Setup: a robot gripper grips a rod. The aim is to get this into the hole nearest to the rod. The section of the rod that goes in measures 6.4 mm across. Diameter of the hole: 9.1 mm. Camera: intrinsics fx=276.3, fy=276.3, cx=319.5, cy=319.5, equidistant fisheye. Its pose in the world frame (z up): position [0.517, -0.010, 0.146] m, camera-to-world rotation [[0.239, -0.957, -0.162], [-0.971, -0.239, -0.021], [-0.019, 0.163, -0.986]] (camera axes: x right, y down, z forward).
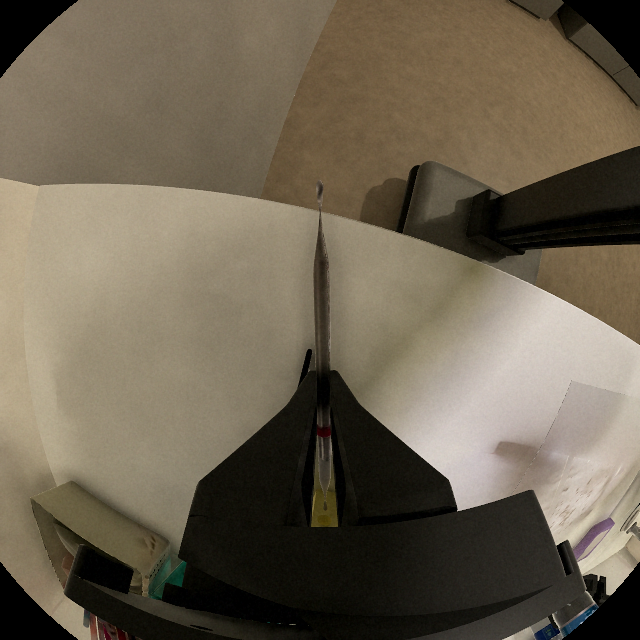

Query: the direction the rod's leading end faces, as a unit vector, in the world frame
[-0.96, -0.25, -0.13]
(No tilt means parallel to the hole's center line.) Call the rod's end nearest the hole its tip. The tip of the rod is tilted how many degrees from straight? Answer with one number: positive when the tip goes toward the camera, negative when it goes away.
-12°
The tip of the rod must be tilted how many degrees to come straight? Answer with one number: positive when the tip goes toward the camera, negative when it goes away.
+12°
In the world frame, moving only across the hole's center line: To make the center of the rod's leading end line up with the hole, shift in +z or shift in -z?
+z
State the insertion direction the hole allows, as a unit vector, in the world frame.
[-1.00, 0.00, 0.00]
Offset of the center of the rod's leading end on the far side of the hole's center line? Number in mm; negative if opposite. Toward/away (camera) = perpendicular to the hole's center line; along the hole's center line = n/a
5.8
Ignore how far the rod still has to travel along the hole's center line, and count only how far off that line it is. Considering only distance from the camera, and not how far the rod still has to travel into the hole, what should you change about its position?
Move it closer to the camera
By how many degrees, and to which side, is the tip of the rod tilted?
12° to the right
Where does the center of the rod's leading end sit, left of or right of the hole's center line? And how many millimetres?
1.9 mm left
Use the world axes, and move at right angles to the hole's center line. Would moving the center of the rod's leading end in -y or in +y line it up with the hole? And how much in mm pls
0.2 mm -y
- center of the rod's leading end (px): (325, 510)
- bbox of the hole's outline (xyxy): [317, 514, 331, 525]
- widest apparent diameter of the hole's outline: 15 px
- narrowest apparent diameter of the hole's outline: 10 px
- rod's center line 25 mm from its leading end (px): (325, 487)
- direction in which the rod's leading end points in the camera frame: [0.02, 0.96, 0.29]
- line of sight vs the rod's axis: 34°
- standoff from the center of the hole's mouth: 3.0 mm
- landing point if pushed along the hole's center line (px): (324, 513)
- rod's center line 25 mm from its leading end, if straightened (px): (336, 484)
